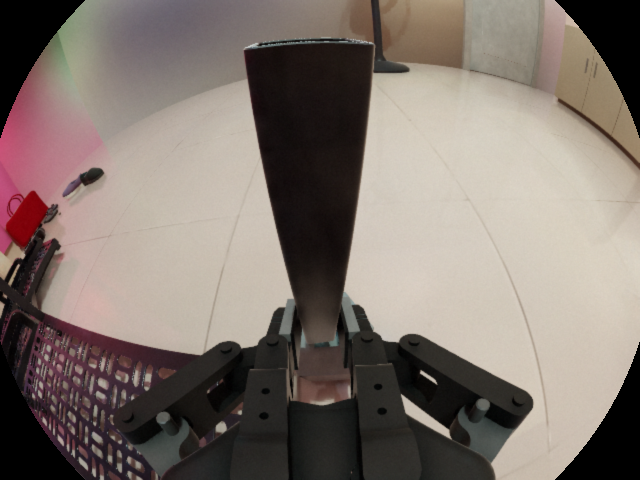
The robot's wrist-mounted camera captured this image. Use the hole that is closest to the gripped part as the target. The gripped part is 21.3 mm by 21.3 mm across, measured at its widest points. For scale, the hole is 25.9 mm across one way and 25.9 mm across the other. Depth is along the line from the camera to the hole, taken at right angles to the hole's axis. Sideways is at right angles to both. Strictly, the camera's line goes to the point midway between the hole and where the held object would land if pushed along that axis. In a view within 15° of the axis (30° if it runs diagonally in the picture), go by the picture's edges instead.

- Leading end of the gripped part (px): (318, 329)
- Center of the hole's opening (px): (323, 332)
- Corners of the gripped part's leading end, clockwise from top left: (303, 317), (330, 314), (335, 340), (306, 344)
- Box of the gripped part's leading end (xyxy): [303, 314, 335, 344]
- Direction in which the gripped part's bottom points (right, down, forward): [0.01, 0.62, 0.78]
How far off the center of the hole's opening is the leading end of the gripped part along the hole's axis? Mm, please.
Can't tell exactly from this far: probably 18 to 39 mm. A closer look would help.
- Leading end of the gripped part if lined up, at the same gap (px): (320, 324)
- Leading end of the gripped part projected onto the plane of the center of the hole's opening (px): (322, 337)
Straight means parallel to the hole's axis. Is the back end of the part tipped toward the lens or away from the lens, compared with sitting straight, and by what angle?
Toward the lens, 4°
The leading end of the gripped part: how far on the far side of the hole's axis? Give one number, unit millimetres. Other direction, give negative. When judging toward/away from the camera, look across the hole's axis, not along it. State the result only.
-3.5
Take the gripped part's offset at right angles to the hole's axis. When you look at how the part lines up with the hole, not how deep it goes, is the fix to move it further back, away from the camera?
Yes
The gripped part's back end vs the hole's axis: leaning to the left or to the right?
Right
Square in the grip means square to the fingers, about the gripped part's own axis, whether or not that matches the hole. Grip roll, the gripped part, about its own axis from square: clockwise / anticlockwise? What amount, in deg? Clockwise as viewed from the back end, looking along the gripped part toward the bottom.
6° anticlockwise
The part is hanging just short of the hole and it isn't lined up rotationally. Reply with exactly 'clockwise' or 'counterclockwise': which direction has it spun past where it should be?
counterclockwise
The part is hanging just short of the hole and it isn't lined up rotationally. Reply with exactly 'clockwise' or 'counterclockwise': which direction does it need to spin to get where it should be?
clockwise
